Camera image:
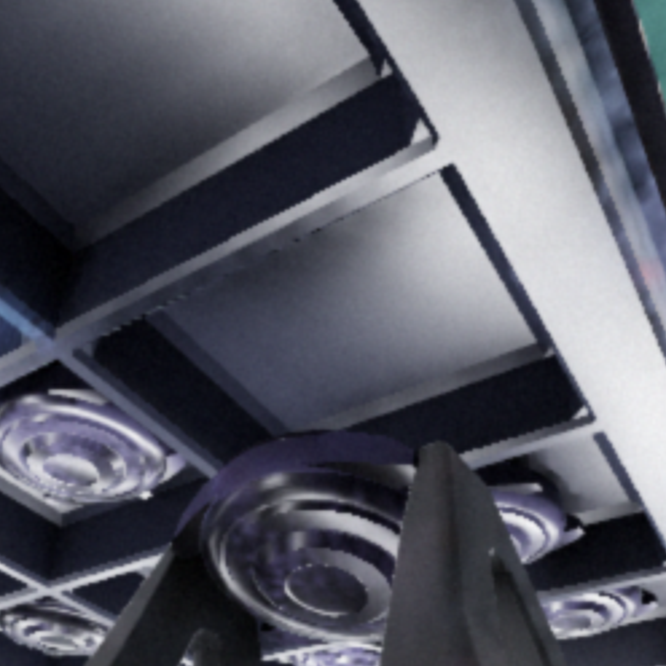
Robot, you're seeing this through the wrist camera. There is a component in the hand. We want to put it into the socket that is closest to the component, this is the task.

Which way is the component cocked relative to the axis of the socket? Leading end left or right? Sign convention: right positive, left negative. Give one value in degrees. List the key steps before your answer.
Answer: Leading end at (338, 522)
10 mm back along its center line: (329, 575)
If it were straight, that would be at (337, 582)
The difference has a component of 8.1 px left
At about 7.03 px/mm, that's 8.1 / 7.03 = 1.2 mm
Its back end leans asin(1.2 / 10) = 7° that way, so its leading end points right
Answer: 7
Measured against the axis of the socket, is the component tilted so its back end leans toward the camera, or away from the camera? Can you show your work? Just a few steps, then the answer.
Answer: If it were straight, the component would be seen about 59° from end-on
It's seen about 50° from end-on
Its back end leans 59 - 50 = 9° toward the camera, so its leading end points away from the camera
Answer: toward
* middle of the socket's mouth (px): (342, 388)
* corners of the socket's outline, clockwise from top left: (70, 352), (452, 164), (596, 421), (278, 518)
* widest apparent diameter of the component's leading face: 265 px
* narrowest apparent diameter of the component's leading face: 172 px
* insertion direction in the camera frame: [0.04, -0.80, 0.59]
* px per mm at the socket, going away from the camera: 3.8
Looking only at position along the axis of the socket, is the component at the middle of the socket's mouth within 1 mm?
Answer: no
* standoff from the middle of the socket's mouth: 26.1 mm
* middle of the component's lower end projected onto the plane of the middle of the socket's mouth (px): (341, 389)
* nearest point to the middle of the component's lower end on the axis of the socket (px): (339, 521)
